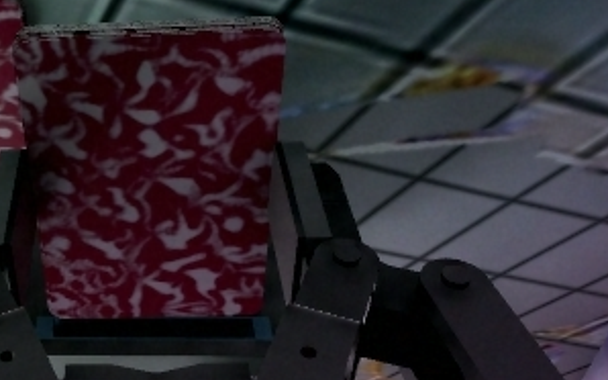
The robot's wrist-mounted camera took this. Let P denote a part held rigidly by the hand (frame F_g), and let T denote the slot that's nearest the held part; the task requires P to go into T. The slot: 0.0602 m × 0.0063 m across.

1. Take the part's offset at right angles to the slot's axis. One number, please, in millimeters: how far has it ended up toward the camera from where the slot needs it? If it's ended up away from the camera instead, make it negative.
+2.2 mm
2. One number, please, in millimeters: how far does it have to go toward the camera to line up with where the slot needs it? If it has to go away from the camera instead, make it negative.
-2.2 mm
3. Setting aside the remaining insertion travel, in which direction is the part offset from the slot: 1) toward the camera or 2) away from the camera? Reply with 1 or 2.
1
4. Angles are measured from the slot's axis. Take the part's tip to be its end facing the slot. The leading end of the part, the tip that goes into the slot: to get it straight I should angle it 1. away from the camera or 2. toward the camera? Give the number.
1
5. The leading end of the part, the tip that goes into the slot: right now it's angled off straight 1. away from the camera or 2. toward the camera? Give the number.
2
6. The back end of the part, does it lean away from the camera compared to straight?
Yes
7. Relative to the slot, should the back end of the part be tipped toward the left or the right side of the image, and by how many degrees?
Toward the right side, 3 degrees
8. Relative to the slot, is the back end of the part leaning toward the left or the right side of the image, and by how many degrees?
Toward the left side, 3 degrees
